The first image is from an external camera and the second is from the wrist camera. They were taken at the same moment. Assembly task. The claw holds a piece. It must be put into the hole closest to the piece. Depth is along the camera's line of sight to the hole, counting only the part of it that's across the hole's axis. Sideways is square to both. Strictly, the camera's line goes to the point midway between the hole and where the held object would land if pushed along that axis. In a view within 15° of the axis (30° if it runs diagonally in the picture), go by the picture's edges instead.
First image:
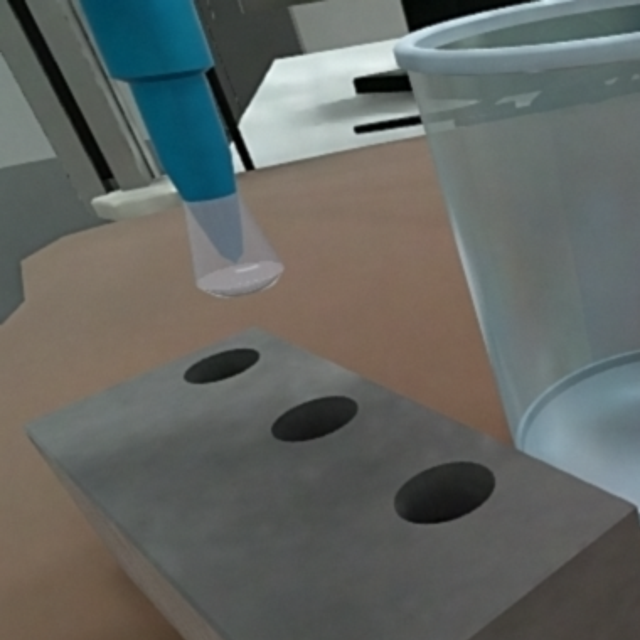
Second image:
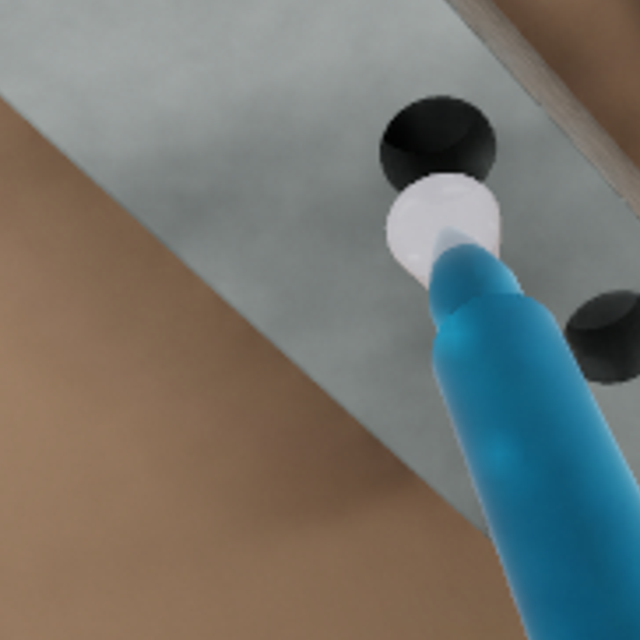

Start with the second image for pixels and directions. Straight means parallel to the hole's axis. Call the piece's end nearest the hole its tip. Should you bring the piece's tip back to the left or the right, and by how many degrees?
The right, 3.1°

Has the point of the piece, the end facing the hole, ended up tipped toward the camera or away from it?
Away from it

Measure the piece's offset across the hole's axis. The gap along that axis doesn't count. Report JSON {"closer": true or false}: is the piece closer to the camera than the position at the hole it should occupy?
{"closer": true}

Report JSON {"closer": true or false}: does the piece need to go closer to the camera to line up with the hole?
{"closer": false}

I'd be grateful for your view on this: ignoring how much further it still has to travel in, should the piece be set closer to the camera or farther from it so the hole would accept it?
farther

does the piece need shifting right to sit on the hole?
yes
